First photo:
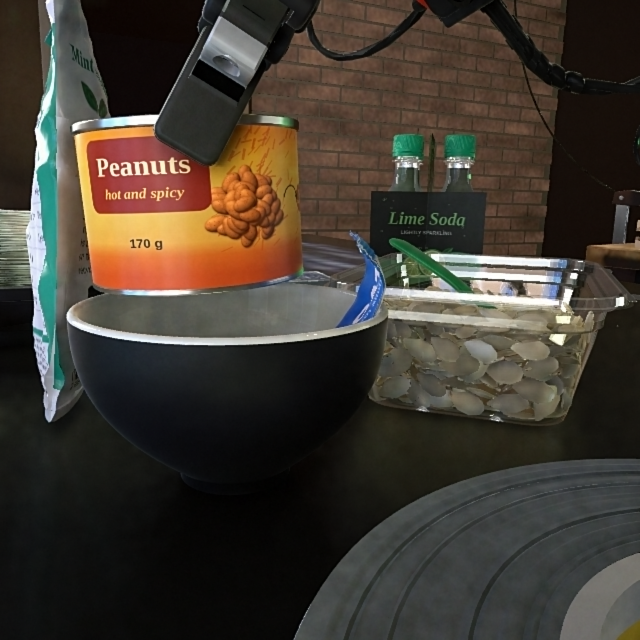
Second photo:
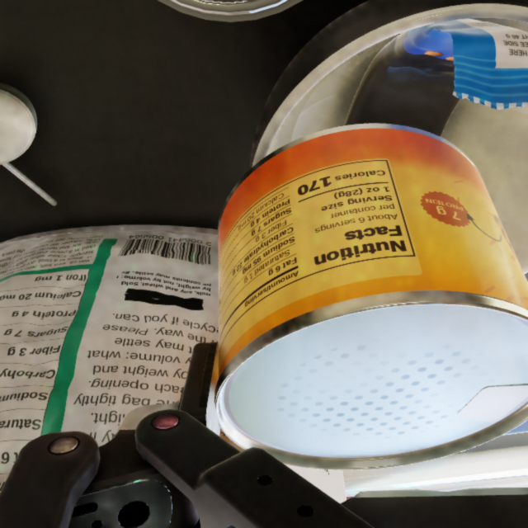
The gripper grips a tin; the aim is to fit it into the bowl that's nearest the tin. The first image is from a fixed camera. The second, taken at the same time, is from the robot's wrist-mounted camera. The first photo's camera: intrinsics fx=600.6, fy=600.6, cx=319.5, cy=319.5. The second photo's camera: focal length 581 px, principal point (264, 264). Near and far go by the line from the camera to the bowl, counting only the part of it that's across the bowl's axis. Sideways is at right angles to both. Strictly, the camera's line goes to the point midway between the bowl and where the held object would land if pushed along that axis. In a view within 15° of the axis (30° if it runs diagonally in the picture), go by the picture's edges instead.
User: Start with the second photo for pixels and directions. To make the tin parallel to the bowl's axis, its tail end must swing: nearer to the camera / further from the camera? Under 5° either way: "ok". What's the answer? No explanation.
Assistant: ok

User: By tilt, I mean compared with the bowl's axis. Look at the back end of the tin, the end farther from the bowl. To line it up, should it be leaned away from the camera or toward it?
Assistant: Toward it
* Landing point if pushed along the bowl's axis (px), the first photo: (201, 292)
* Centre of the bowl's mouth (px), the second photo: (434, 193)
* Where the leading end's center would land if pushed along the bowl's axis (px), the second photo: (347, 218)
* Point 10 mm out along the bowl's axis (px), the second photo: (442, 214)
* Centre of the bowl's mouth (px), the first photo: (233, 303)
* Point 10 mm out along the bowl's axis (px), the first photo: (232, 276)

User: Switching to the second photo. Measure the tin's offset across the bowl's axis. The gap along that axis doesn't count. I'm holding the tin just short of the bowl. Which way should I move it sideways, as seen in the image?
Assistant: Right.

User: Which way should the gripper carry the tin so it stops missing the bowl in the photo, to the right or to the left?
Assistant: It should carry it to the right.
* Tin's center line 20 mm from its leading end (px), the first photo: (197, 227)
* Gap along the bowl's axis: 7 mm

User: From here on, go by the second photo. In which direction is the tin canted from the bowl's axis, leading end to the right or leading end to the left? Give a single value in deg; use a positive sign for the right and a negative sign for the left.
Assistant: 0.6
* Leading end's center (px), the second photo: (350, 233)
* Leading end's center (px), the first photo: (201, 276)

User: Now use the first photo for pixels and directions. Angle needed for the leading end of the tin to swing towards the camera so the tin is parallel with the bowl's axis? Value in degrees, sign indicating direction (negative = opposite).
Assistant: 1.0

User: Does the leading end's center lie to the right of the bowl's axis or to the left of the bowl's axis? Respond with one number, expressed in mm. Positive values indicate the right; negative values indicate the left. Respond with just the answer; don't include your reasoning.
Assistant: -12

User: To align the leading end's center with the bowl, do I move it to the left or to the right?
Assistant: Right
